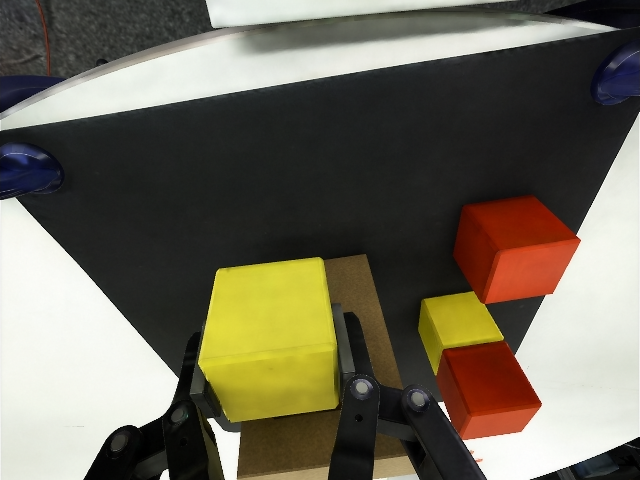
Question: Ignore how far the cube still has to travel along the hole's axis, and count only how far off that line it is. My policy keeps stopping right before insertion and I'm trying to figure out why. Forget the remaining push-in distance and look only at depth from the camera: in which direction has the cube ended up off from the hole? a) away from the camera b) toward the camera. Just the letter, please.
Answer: b

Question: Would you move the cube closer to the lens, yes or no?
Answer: No

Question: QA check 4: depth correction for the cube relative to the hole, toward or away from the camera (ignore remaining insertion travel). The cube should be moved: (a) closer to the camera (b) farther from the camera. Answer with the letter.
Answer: b

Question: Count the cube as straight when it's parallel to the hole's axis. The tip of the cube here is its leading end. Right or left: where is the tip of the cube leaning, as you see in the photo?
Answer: left

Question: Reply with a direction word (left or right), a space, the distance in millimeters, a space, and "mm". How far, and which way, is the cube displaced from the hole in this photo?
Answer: left 13.4 mm

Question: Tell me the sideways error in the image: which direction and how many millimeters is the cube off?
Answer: Left, 13.4 mm

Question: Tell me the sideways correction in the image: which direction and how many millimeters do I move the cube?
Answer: Right, 13.4 mm
